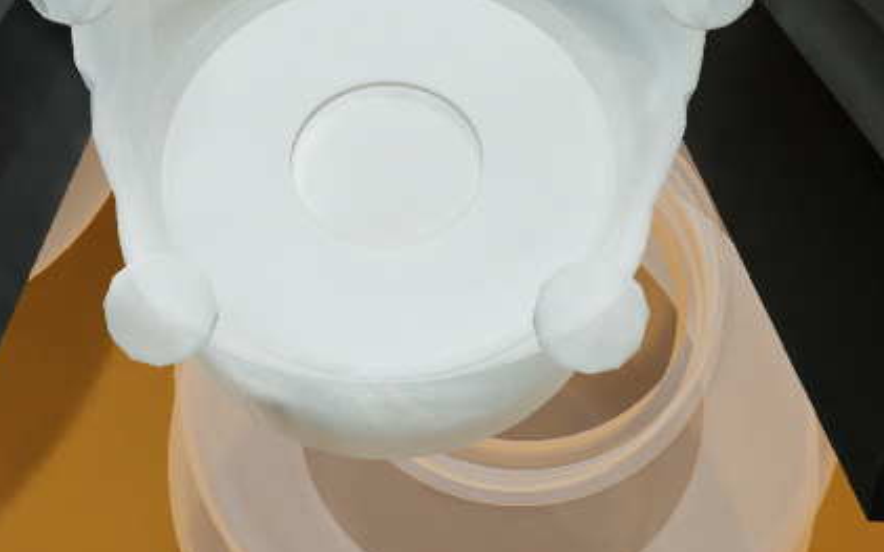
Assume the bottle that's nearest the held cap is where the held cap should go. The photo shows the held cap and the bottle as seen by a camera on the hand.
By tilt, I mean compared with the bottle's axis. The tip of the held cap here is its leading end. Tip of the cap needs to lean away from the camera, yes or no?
Yes
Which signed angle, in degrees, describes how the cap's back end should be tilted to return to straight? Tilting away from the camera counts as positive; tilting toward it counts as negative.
-10°
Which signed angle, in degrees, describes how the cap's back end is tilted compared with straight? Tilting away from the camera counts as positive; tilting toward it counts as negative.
+10°
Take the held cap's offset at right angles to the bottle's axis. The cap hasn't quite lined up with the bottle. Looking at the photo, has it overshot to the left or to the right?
It has overshot to the left.
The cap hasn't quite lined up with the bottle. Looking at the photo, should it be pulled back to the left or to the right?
It should be pulled back to the right.
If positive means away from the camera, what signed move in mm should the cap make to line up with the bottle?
+1.9 mm
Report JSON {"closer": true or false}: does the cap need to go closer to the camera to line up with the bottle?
{"closer": false}
